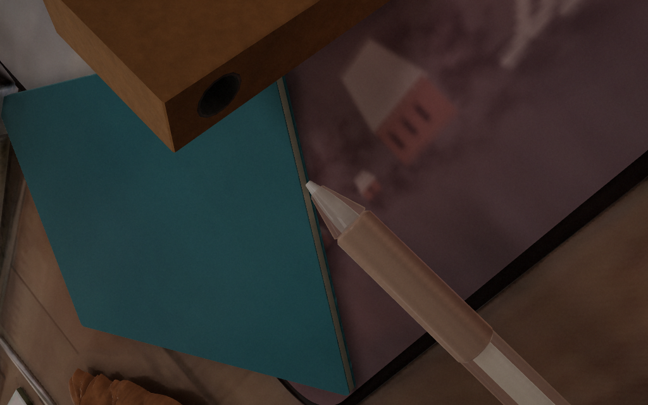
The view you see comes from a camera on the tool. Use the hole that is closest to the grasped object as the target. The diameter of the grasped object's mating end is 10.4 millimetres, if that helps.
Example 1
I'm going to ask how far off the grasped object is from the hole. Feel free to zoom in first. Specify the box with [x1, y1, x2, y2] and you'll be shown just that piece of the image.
[150, 50, 470, 370]
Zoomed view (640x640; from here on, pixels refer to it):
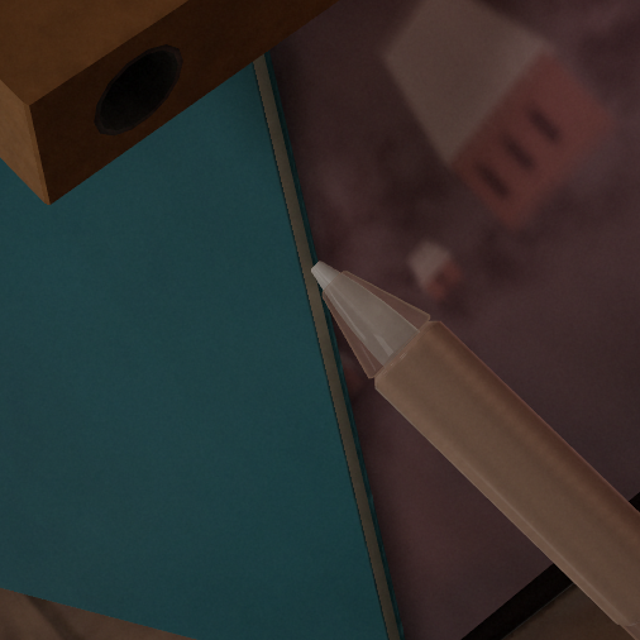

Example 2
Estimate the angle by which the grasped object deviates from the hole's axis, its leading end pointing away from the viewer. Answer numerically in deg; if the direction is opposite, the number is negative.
-7

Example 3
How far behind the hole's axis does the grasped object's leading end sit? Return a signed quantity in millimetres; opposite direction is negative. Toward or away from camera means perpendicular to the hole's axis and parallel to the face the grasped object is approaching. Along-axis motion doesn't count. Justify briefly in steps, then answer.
Leading end at [315, 265], hole at [139, 91]
Gap along the axis ≈ 28.5 mm
Pushed straight in, it lands at [146, 100]
Its miss has a component of 11.5 px away from the viewer
Scale that way ≈ 4.03 px/mm
Offset = 11.5 / 4.03 = 2.9 mm
So: 2.9

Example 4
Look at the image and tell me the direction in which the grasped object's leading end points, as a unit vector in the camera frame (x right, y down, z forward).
[-0.72, -0.69, 0.08]

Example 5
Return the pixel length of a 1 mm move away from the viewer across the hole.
4.1

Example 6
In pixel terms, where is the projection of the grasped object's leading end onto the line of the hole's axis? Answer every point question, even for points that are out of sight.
[312, 259]
